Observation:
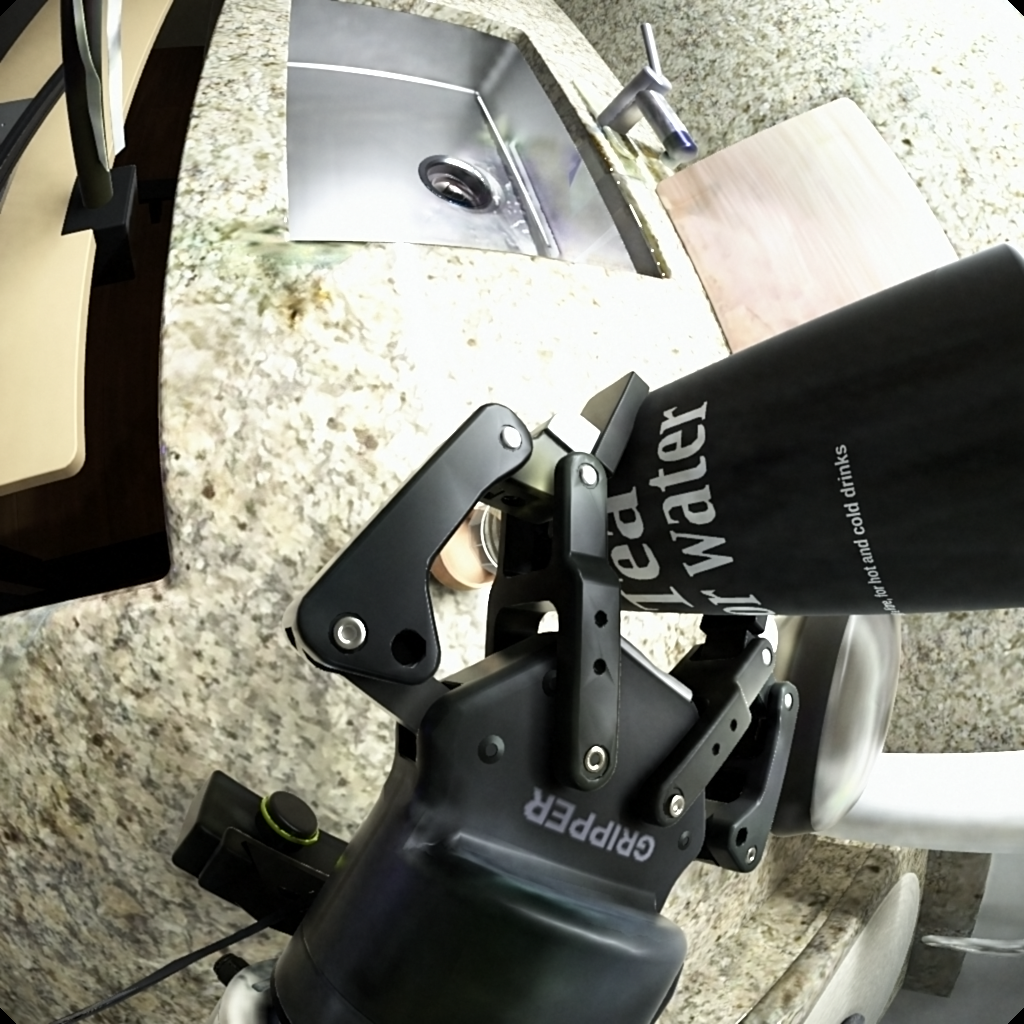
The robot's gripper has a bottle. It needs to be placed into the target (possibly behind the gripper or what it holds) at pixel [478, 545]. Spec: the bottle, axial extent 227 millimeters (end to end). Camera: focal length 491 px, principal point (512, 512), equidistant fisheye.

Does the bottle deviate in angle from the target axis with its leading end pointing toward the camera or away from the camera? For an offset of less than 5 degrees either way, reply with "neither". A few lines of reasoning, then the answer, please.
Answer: If it were straight, the bottle would be seen about 30° from end-on
It's seen about 28° from end-on
Its tail end leans 30 - 28 = 2° toward the camera, so its leading end points away from the camera
=> neither
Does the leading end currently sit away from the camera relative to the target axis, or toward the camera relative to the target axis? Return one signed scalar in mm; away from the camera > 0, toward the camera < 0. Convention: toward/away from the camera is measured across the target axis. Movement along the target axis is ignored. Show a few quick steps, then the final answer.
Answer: Leading end at (504, 535), target at (478, 545)
Gap along the axis ≈ 29.6 mm
Pushed straight in, it lands at (479, 545)
Its miss has a component of 1.1 px away from the camera
Scale that way ≈ 1.62 px/mm
Offset = 1.1 / 1.62 = 0.7 mm
=> 0.7
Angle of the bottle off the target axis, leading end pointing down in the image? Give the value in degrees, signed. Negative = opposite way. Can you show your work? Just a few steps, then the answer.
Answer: Leading end at (504, 535)
50 mm back along its center line: (560, 525)
If it were straight, that would be at (562, 514)
The difference has a component of 9.1 px down in the image
At about 2.43 px/mm, that's 9.1 / 2.43 = 3.7 mm
Its tail end leans asin(3.7 / 50) = 4° that way, so its leading end points up in the image
=> -4
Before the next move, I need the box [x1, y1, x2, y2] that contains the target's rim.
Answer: [443, 509, 511, 583]
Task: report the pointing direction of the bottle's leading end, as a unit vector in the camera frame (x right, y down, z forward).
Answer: [-0.47, 0.13, 0.87]
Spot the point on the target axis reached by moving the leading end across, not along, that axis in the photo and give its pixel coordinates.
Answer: (503, 536)
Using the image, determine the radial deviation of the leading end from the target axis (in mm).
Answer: 0.7 mm
